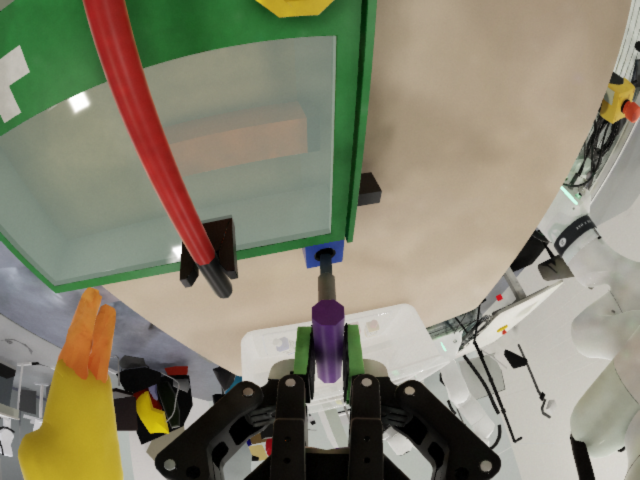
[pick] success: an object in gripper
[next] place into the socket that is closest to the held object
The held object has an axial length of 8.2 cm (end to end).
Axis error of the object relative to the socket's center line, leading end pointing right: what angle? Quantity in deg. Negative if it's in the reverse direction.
10
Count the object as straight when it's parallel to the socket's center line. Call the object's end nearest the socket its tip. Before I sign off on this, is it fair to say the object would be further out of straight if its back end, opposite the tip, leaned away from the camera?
No
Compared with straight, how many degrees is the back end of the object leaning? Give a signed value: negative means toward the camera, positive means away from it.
-14°
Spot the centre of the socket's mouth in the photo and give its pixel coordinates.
(324, 254)
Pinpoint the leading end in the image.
(325, 256)
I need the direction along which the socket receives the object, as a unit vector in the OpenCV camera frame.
[-0.23, -0.76, 0.60]
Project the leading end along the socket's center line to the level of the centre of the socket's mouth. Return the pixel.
(324, 254)
